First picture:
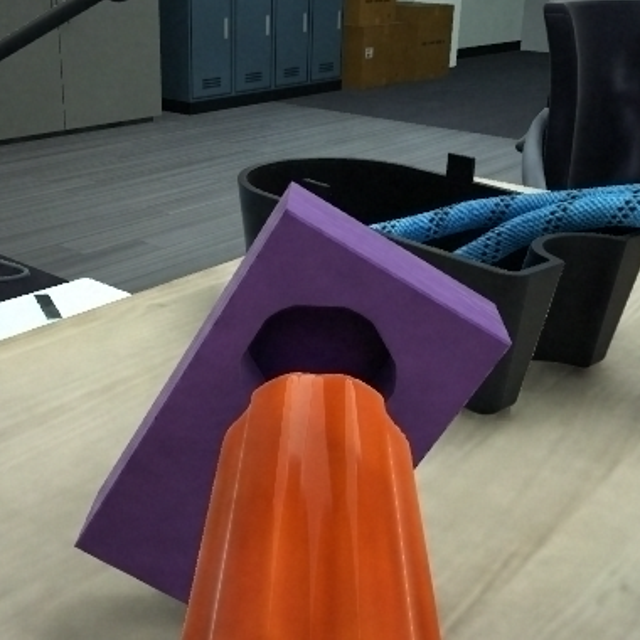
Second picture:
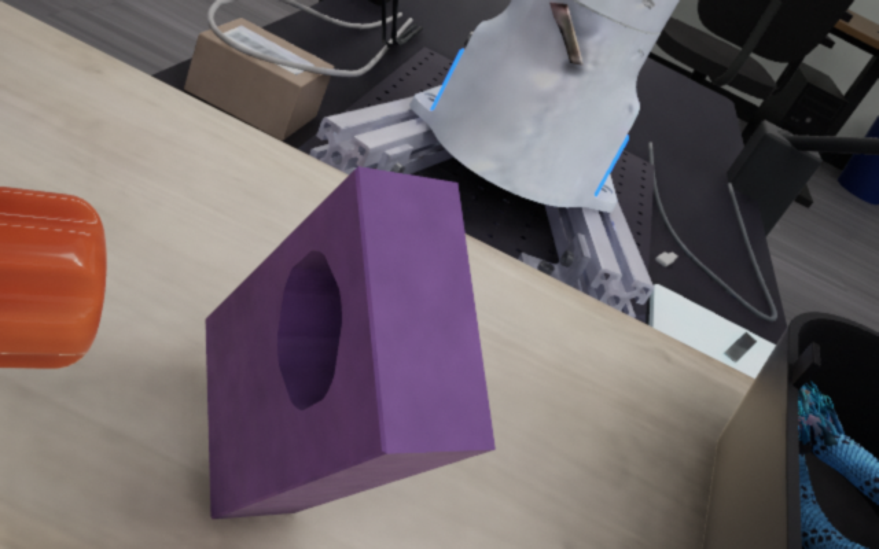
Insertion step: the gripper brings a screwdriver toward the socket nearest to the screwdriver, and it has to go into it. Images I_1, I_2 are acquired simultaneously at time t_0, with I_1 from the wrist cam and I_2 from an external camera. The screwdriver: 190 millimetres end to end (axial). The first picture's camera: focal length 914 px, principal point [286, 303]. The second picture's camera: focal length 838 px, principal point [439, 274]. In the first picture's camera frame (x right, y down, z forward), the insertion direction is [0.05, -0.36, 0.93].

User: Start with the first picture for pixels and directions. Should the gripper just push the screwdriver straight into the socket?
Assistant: No. Shift the screwdriver 9 mm farther from the camera. Then slide it straight in.
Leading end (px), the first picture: [316, 440]
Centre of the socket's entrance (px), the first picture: [317, 374]
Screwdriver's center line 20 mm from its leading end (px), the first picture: [314, 511]
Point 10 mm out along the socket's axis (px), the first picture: [316, 396]
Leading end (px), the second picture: [94, 283]
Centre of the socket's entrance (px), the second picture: [307, 329]
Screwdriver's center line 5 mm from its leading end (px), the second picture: [63, 281]
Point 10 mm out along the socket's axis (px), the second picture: [260, 327]
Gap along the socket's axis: 42 mm
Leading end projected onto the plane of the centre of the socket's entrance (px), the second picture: [320, 299]
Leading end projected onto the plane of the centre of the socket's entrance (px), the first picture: [320, 337]
